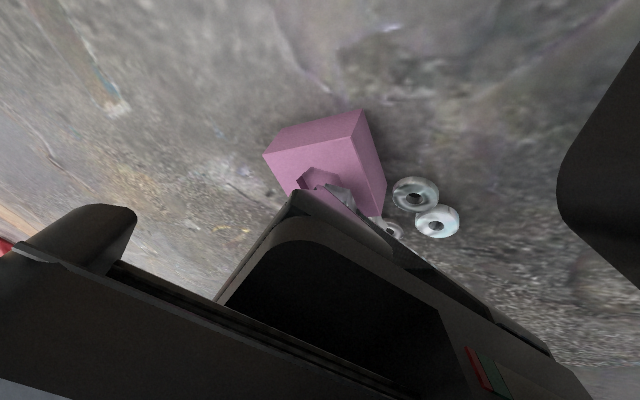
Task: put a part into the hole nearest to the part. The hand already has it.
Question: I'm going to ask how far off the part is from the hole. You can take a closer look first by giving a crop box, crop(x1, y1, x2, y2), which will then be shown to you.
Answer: crop(280, 90, 430, 240)
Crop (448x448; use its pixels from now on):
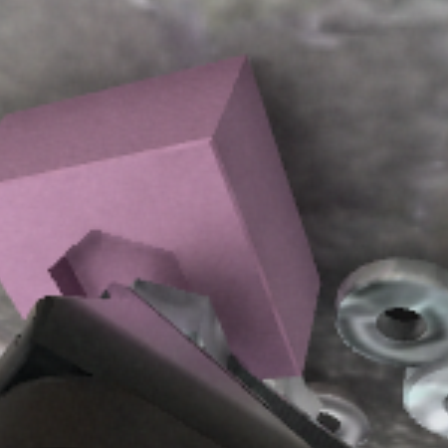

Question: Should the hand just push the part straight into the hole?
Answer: No. Swing the part's back end 5° away from the camera, pivoting on its leading end. Shift the part 8.2 mm left and 1.8 mm toward the camera. Then push it straight in.

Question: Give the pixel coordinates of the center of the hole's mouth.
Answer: (123, 292)

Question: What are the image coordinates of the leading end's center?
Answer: (163, 330)

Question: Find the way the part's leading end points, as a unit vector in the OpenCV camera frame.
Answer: [0.25, -0.64, 0.73]

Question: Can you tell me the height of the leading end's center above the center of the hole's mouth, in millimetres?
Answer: 2.7 mm

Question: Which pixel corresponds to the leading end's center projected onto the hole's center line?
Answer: (118, 303)

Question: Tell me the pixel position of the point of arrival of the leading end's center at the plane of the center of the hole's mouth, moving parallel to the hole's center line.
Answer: (168, 318)
